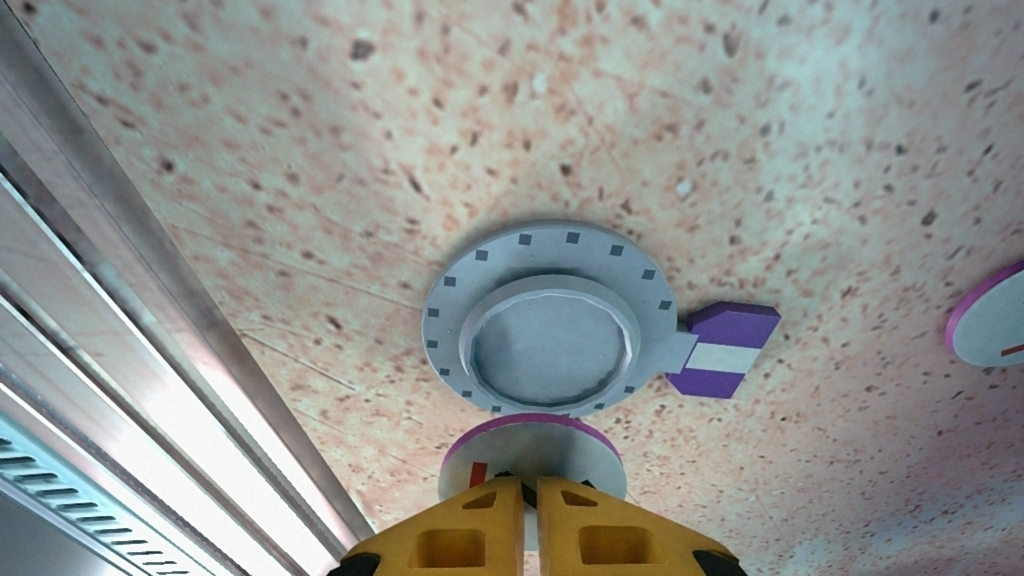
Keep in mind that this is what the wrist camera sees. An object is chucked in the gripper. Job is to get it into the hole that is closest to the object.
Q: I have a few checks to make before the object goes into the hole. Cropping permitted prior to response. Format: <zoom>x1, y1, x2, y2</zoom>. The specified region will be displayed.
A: <zoom>350, 136, 790, 576</zoom>
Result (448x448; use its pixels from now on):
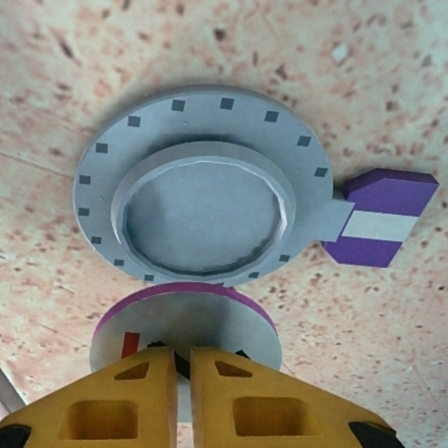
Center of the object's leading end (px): (184, 350)
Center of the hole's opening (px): (203, 227)
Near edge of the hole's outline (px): (200, 162)
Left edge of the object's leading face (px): (92, 356)
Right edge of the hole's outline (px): (284, 222)
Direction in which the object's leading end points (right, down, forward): [0.00, -0.45, 0.89]
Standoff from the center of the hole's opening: 30.8 mm
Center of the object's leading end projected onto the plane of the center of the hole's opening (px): (180, 244)
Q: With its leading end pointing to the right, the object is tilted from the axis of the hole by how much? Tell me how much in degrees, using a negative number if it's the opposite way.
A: -1
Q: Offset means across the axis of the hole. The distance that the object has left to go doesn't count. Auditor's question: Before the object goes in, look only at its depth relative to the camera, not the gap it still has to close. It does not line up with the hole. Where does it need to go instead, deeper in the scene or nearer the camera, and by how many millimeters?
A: Nearer the camera, 6.1 mm
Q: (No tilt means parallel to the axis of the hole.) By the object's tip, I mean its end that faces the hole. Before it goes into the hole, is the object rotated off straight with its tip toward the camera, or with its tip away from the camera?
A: It's rotated with its tip away from the camera.
